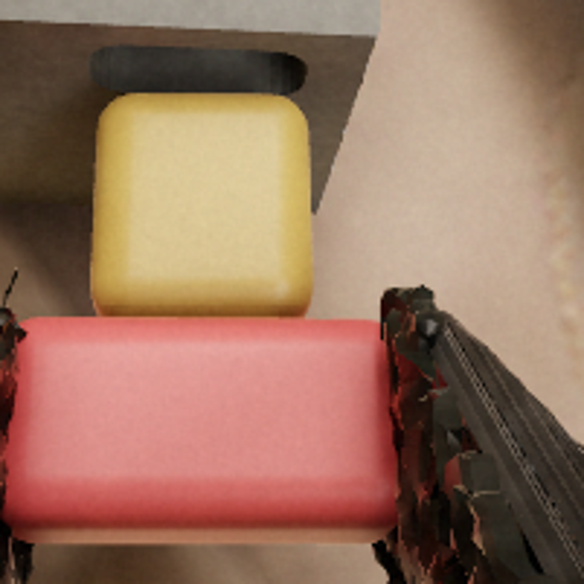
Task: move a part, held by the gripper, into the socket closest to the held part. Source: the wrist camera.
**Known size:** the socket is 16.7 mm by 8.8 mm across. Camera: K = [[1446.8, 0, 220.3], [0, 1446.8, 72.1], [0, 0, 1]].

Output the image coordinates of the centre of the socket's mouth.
(197, 72)
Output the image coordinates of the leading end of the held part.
(202, 103)
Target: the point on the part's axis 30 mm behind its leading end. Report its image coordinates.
(202, 500)
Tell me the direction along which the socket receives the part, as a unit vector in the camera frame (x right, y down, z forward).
[0.02, -0.91, 0.41]
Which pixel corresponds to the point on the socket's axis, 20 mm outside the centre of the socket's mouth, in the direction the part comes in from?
(188, 329)
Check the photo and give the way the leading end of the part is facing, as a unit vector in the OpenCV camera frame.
[-0.01, -0.88, 0.47]
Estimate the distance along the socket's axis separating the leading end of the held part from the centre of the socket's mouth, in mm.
2 mm
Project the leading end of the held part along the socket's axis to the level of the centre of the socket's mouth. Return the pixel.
(203, 82)
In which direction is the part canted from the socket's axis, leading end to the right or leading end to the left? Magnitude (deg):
Left, 2 degrees
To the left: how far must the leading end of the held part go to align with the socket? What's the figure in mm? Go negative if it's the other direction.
0
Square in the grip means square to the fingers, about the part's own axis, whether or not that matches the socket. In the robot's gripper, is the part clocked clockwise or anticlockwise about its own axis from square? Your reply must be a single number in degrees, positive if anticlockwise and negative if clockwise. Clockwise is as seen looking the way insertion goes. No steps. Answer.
-1
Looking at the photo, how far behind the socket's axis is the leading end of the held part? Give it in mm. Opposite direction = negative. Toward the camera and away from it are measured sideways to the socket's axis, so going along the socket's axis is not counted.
2
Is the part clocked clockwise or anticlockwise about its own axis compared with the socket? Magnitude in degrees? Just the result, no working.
Anticlockwise, 2 degrees
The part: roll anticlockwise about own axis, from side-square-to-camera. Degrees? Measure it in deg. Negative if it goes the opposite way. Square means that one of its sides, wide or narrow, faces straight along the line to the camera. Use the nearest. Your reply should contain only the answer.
0
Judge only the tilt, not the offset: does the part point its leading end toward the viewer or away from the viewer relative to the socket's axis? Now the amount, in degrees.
Away, 4 degrees
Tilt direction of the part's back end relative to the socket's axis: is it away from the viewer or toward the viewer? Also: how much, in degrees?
Toward, 4 degrees
